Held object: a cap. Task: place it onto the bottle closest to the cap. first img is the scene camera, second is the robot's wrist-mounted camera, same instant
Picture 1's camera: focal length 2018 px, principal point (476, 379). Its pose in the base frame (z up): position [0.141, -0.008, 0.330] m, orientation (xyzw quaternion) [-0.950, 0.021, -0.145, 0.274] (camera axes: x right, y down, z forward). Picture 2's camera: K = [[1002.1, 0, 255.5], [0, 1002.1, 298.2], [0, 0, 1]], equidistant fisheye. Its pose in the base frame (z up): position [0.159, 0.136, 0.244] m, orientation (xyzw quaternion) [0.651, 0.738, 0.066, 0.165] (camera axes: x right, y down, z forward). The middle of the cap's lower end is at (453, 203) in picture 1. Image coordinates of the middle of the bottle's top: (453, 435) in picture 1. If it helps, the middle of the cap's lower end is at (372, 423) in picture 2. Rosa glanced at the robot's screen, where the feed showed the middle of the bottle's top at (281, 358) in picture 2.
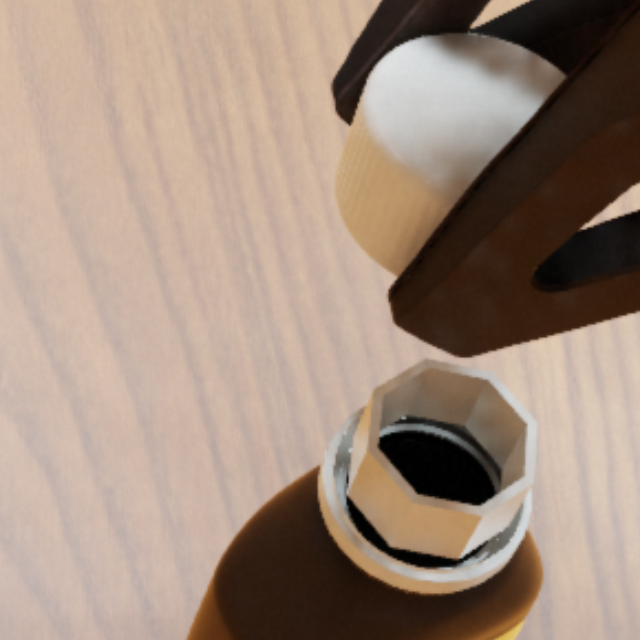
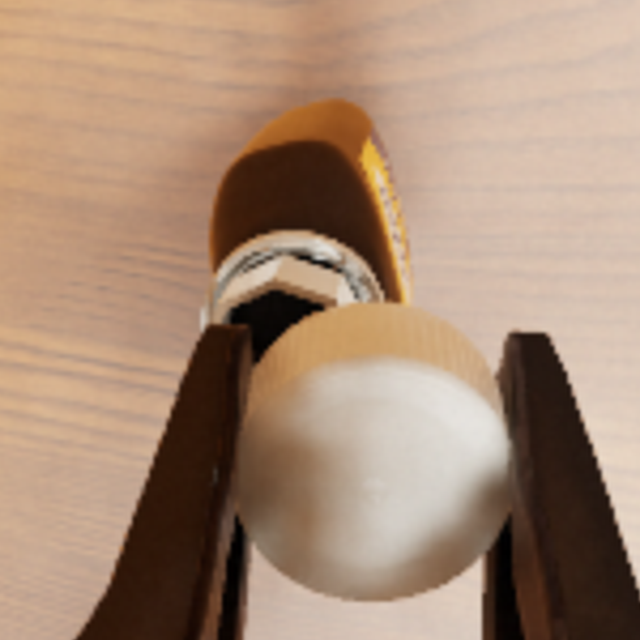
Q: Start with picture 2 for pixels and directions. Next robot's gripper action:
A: Swing the cap's back end 3° to the left, pivoting on its leading end. Move the cap 13 mm to the left and 8 mm further from the camera. Then push it straight on.

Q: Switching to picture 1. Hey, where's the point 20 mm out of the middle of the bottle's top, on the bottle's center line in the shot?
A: (494, 354)

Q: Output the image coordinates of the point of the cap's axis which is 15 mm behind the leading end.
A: (484, 120)

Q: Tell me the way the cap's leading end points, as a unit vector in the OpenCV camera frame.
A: [-0.25, 0.58, 0.77]

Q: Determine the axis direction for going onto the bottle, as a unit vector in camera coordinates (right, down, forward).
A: [-0.26, 0.53, 0.81]

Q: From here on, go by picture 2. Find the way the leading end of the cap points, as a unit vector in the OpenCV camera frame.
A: [0.10, -0.32, 0.94]

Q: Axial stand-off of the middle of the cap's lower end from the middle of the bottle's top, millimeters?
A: 32 mm

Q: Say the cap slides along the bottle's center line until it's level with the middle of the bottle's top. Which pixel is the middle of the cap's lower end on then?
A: (383, 329)

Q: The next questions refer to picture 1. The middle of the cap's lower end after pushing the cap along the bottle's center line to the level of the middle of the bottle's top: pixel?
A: (393, 344)

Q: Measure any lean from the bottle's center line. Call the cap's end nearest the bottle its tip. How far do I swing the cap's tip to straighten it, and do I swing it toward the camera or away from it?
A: 3°, away from the camera

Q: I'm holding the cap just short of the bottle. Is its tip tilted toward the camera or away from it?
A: Toward the camera.

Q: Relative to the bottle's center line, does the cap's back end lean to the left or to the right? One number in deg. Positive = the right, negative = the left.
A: -2

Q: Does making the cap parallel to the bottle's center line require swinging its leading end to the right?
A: No
